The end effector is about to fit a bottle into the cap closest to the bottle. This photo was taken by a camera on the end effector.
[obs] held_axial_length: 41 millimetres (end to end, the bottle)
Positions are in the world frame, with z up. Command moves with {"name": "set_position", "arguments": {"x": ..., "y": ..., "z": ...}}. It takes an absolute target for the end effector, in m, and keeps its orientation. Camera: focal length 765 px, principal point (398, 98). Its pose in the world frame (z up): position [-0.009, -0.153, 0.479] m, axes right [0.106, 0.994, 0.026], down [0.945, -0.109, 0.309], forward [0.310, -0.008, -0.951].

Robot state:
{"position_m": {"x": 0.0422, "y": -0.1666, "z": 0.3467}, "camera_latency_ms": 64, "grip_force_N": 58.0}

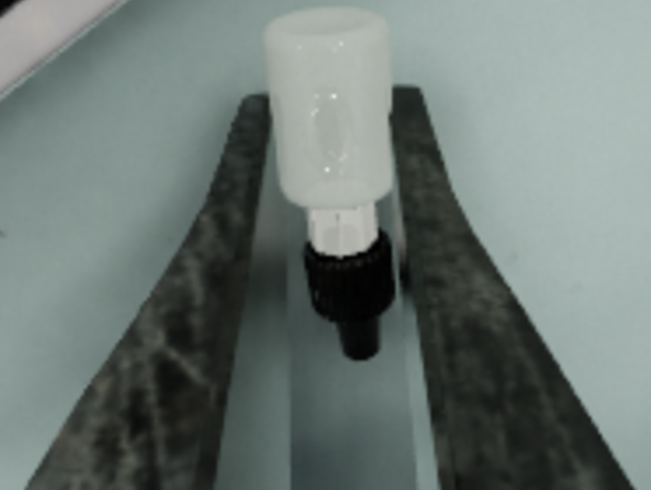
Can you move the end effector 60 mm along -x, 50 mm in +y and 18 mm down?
{"name": "set_position", "arguments": {"x": -0.0178, "y": -0.1166, "z": 0.3287}}
